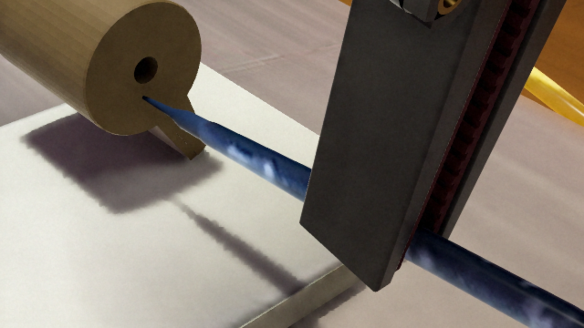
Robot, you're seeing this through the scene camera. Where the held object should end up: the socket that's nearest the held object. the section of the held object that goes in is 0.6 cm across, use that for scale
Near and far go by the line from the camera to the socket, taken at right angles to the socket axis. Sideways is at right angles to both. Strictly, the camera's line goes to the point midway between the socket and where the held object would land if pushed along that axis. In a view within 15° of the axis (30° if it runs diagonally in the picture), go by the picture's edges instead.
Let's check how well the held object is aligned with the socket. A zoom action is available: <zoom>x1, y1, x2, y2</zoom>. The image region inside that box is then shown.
<zoom>90, 20, 240, 170</zoom>
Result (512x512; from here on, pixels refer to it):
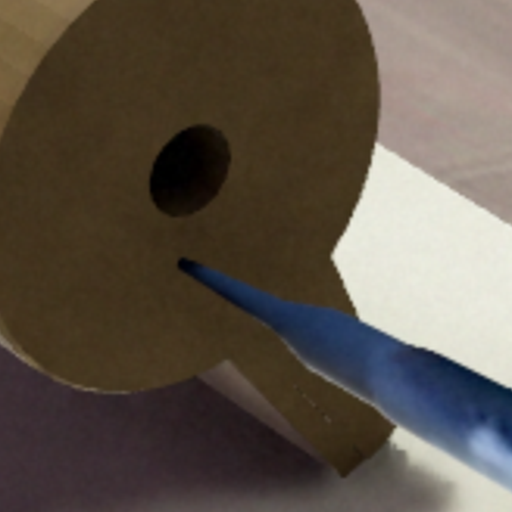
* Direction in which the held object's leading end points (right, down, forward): [-0.70, -0.37, 0.61]
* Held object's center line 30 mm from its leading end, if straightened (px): (443, 437)
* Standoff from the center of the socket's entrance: 1.9 mm
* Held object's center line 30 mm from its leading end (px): (443, 402)
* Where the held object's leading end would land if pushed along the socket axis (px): (167, 253)
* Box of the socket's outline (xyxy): [149, 124, 230, 216]
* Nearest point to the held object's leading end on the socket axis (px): (205, 180)
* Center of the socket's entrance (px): (190, 171)
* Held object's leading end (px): (182, 263)
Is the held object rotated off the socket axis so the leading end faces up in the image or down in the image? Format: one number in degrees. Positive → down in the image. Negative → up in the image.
4
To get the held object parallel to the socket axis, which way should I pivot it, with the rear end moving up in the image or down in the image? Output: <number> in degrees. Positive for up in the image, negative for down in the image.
-4
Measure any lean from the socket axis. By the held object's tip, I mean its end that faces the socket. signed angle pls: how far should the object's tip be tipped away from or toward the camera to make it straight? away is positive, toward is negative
-4°
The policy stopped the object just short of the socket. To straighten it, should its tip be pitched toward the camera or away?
Its tip should be pitched toward the camera.
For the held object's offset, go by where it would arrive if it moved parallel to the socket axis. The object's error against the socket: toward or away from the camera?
Away
